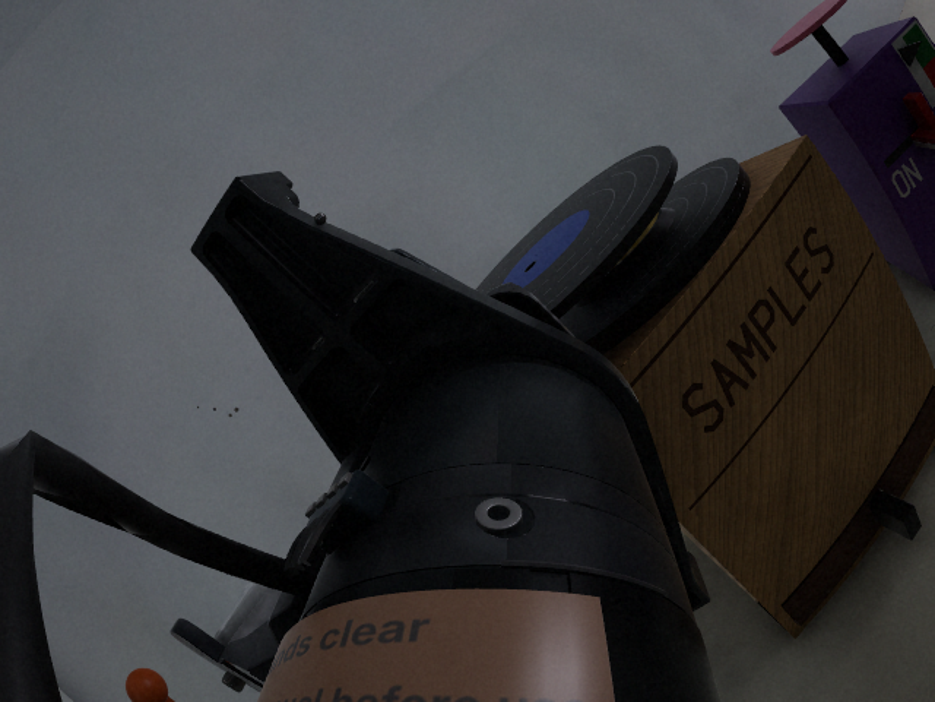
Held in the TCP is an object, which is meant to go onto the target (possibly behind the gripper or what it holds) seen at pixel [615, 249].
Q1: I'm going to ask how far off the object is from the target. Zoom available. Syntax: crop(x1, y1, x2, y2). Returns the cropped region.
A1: crop(380, 100, 740, 460)
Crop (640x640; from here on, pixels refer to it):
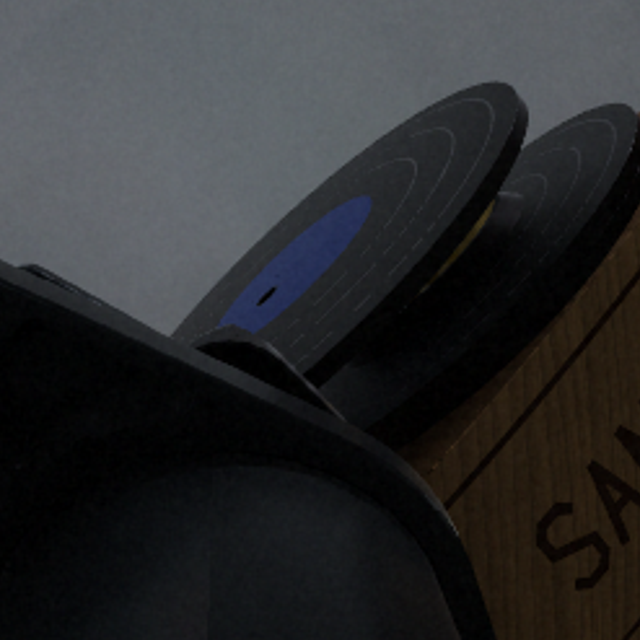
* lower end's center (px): (298, 282)
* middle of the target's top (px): (418, 266)
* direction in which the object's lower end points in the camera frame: [0.72, 0.66, 0.23]
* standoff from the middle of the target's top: 22 mm
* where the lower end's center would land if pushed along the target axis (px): (357, 341)
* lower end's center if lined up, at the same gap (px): (363, 210)

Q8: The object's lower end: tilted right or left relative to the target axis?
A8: left

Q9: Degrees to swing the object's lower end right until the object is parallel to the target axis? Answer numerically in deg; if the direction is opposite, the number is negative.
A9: 2

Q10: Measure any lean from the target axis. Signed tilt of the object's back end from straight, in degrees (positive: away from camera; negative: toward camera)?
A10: -7°

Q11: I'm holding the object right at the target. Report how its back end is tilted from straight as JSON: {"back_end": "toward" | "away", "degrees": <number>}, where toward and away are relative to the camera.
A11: {"back_end": "toward", "degrees": 7}

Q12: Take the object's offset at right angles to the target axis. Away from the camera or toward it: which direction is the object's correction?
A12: Away from the camera.

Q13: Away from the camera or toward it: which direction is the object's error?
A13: Toward the camera.
